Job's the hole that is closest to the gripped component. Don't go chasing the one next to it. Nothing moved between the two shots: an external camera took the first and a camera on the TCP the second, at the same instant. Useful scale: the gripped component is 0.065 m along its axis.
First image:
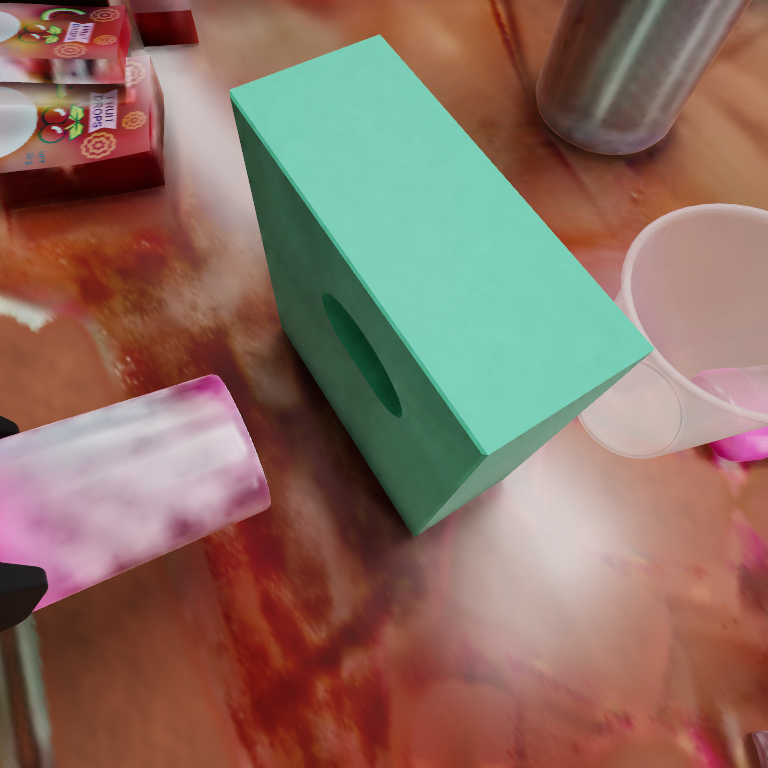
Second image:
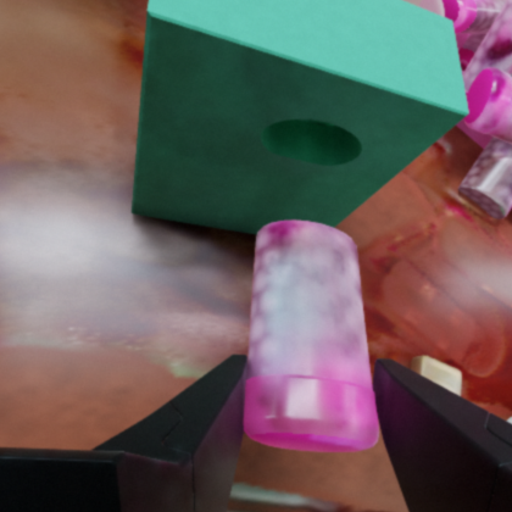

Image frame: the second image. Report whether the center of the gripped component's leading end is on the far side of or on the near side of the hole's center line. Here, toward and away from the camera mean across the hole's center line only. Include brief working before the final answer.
The second image: leading end at (309, 239), hole at (313, 142)
The first image: leading end at (243, 436), hole at (360, 351)
Let g be the gap along the axis, d the offset away from the second image's camera, and s the offset to the right in the second image
s ≈ -2.1 mm
In the second image it looks 30.6 mm out along the axis: 0.79 g + 0.61 d + 0.01 s = 30.6
In the first image it looks 4.4 mm across the axis (down is positive): 0.75 d + 0.66 s = 4.4
Solving: g = 32.8 mm, d = 7.7 mm
Final answer: far side
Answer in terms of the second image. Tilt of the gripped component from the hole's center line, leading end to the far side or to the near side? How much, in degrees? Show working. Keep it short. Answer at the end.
If it were straight, the gripped component would be seen about 65° from end-on
It's seen about 53° from end-on
Its tail end leans 65 - 53 = 12° to the near side, so its leading end points to the far side
Final answer: far side, 12°
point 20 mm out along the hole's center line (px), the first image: (284, 392)
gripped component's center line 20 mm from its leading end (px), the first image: (155, 469)
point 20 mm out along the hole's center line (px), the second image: (314, 194)
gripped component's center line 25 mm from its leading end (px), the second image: (310, 306)
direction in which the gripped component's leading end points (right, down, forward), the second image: [0.04, -0.86, 0.51]
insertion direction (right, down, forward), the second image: [0.02, -0.95, 0.32]
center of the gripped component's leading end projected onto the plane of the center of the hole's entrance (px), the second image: (307, 157)
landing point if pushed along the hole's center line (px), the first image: (362, 370)
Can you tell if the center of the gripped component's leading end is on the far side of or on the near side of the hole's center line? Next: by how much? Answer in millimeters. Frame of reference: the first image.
far side, 6.8 mm
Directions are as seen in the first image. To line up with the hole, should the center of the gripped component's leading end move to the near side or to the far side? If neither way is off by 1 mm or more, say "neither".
near side
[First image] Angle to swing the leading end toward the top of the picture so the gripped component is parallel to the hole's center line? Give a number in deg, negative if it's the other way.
+9
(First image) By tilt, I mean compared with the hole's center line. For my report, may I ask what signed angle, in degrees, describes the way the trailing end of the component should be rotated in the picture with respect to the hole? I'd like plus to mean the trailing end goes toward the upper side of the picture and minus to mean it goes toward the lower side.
-9°
